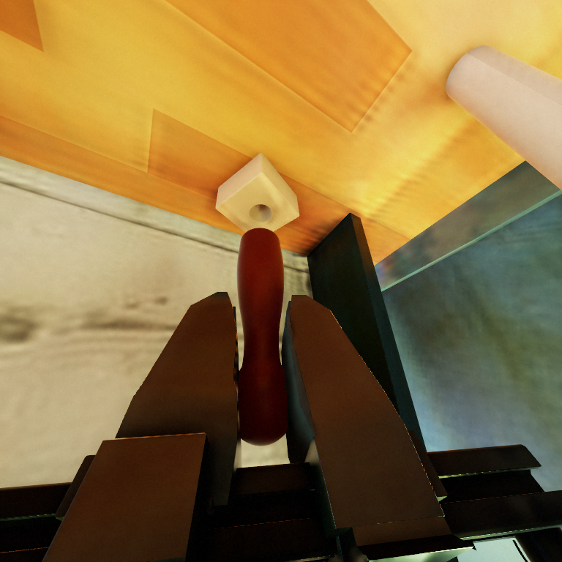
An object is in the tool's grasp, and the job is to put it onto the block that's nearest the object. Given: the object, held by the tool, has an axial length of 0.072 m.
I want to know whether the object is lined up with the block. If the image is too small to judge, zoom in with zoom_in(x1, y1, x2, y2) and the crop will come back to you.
zoom_in(70, 70, 420, 420)
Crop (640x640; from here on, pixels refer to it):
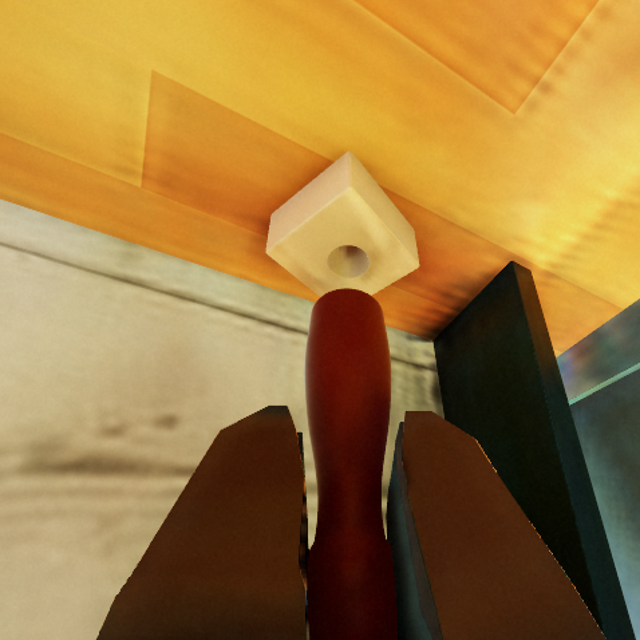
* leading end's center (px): [347, 316]
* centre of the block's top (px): [345, 260]
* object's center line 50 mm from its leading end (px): [349, 521]
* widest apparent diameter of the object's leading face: 73 px
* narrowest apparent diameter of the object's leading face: 55 px
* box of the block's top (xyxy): [263, 186, 421, 314]
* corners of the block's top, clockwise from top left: [263, 252], [350, 186], [421, 267], [340, 314]
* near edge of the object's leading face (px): [347, 286]
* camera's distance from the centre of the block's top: 11.6 cm
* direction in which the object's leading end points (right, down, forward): [-0.07, -0.77, 0.63]
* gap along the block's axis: 20.5 mm
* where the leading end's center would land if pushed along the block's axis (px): [346, 259]
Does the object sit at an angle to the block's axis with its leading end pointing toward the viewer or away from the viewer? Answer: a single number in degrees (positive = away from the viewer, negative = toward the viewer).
6
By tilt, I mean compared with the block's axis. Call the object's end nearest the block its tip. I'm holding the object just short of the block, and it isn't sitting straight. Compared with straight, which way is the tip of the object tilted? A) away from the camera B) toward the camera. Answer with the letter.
A
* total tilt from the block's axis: 6 degrees
